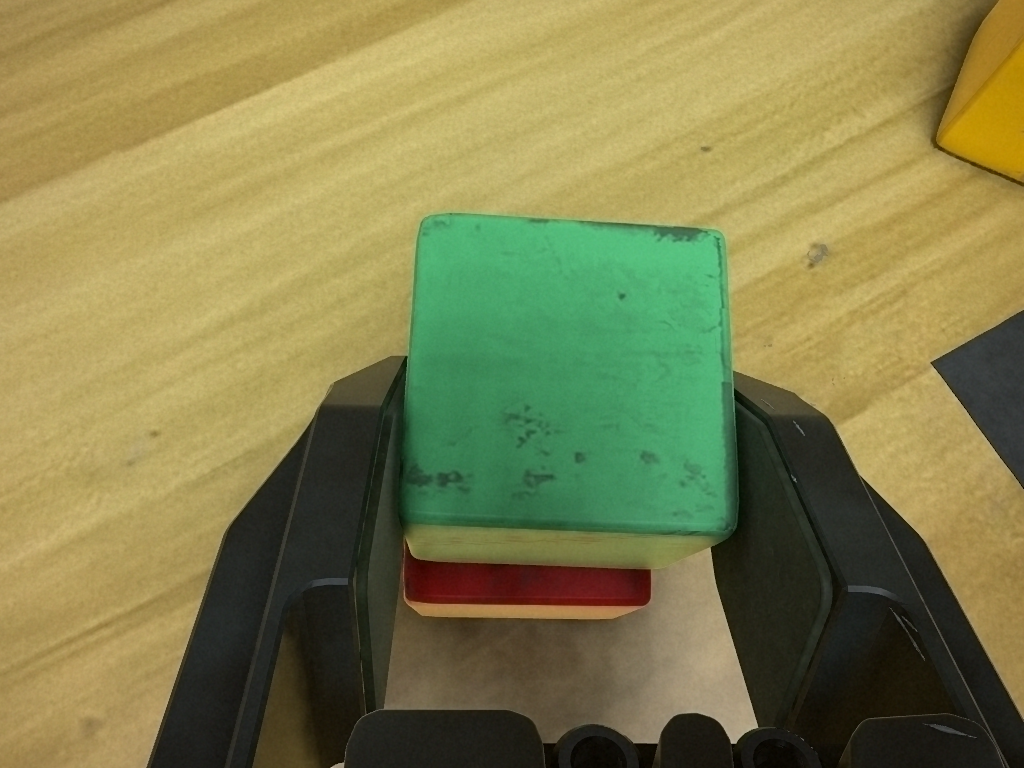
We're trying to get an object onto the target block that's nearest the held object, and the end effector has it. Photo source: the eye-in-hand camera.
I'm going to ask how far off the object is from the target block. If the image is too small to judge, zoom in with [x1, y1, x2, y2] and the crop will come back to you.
[310, 228, 850, 768]
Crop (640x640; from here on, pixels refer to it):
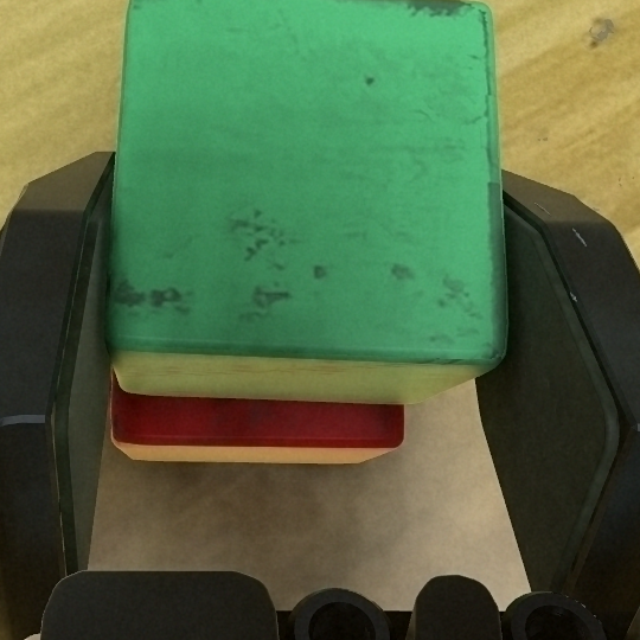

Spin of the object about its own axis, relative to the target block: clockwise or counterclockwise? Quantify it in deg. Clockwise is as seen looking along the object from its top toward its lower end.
1.2° clockwise

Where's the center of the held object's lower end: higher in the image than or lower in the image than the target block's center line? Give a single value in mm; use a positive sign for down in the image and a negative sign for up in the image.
-5.8

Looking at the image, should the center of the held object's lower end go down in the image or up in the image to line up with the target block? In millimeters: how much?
5.8 mm down

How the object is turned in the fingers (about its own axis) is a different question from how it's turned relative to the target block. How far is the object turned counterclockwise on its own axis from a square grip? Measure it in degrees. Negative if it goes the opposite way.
-1.4

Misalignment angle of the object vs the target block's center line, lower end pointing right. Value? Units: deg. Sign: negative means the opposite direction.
-1.2

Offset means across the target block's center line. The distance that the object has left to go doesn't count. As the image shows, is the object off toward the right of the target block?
Yes

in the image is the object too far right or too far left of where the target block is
too far right

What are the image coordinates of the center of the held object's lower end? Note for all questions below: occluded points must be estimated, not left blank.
[274, 254]

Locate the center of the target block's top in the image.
[259, 299]

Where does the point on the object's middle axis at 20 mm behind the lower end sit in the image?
[290, 215]

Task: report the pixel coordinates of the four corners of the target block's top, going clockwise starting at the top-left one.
[121, 160], [398, 166], [409, 449], [107, 445]

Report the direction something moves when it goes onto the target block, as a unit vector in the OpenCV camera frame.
[-0.04, 0.31, 0.95]

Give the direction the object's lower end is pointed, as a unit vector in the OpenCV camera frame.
[-0.06, 0.30, 0.95]

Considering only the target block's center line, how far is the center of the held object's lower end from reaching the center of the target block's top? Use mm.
Can't tell exactly from nearly end-on: probably 0 to 15 mm. A side view would settle it.

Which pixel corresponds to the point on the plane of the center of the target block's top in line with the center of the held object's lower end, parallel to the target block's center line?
[272, 258]

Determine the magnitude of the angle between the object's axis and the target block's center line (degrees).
1.3
